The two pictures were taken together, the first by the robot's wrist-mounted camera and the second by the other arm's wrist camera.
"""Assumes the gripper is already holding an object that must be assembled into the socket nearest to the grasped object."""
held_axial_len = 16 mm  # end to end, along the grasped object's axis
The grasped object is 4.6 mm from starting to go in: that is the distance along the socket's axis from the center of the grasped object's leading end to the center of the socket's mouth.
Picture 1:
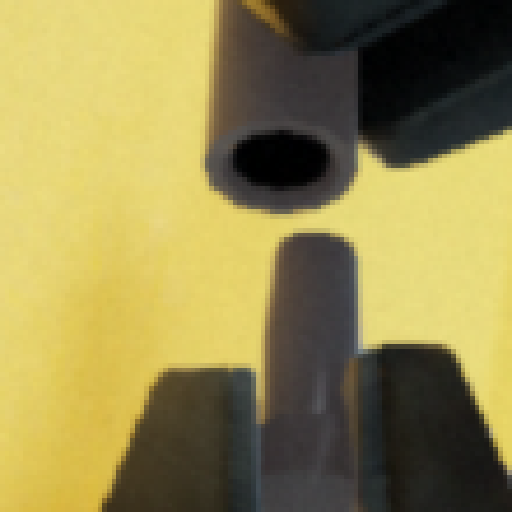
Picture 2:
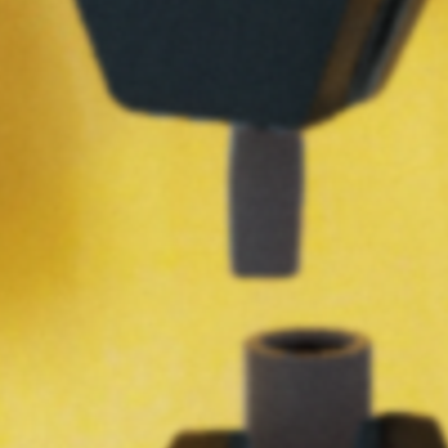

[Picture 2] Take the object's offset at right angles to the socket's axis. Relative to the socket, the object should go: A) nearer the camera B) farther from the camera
B
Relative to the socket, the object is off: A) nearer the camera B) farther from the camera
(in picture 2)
A
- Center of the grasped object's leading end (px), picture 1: x=315, y=255
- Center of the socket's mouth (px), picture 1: x=281, y=167
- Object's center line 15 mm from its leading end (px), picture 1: x=305, y=486
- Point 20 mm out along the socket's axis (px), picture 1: x=261, y=468
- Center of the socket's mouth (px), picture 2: x=307, y=342
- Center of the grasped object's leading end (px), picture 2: x=264, y=273
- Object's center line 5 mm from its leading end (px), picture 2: x=265, y=195
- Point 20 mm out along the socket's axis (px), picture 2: x=313, y=36
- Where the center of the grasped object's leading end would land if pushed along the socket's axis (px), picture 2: x=263, y=345
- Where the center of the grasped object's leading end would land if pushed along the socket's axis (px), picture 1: x=318, y=192
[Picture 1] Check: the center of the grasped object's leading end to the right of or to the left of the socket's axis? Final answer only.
Right
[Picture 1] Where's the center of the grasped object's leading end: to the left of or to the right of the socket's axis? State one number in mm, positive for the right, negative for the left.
2.1
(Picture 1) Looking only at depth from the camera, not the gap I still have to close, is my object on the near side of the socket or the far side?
It's on the far side.
